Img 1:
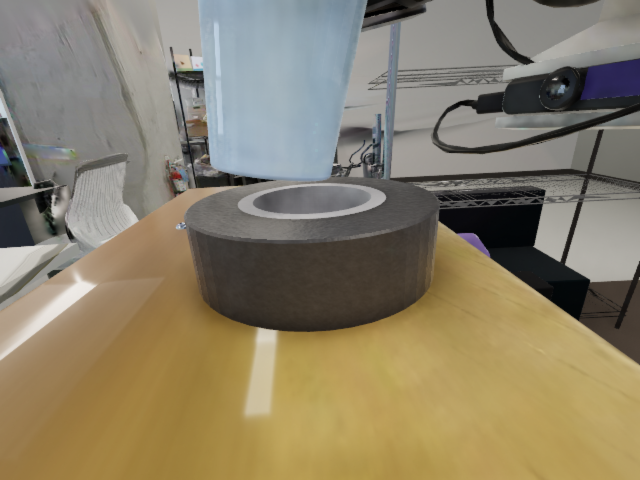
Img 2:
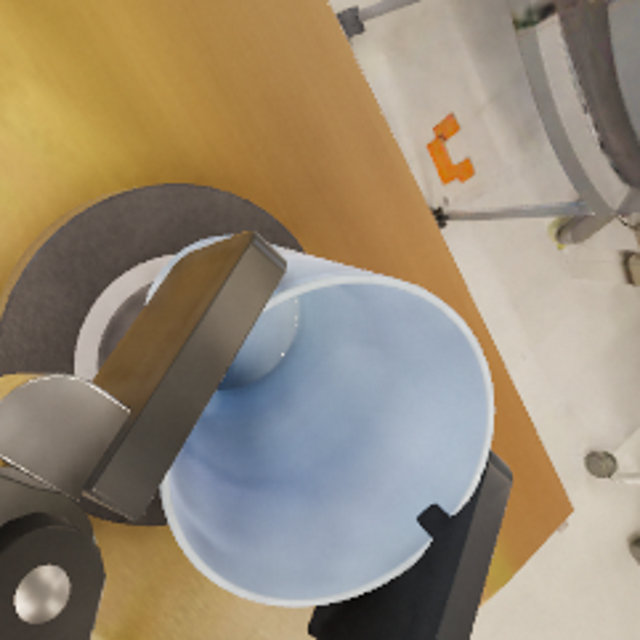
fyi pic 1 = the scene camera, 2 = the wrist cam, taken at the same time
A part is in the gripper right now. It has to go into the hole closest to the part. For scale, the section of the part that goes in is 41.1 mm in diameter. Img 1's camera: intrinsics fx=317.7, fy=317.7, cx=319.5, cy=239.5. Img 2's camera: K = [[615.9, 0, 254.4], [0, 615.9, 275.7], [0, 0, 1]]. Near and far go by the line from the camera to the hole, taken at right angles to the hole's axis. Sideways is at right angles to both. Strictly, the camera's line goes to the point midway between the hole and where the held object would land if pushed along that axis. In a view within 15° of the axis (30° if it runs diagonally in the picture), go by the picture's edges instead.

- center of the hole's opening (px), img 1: [312, 197]
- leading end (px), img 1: [272, 171]
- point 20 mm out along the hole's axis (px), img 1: [308, 139]
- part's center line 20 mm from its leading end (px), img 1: [276, 105]
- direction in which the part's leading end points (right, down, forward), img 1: [-0.11, 0.94, 0.31]
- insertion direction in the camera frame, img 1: [0.05, 0.93, 0.36]
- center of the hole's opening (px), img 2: [182, 358]
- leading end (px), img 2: [224, 315]
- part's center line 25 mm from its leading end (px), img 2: [255, 350]
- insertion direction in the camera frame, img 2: [-0.40, -0.10, 0.91]
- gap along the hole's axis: 10.8 mm
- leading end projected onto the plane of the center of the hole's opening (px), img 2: [209, 308]
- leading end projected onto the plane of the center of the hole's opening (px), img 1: [275, 204]
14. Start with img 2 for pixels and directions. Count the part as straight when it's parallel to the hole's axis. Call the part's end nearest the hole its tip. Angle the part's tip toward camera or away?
toward
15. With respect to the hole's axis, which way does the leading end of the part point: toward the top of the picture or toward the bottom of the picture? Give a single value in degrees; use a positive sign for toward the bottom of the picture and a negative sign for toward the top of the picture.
-9
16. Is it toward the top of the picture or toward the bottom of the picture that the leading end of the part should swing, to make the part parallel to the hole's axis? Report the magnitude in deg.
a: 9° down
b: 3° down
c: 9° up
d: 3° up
a
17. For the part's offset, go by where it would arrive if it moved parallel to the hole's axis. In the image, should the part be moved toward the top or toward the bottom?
Bottom
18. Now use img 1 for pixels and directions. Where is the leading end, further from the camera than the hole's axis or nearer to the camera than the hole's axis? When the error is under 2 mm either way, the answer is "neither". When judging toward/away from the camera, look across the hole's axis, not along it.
nearer
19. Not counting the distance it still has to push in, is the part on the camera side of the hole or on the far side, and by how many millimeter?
On the camera side, 6.1 mm.
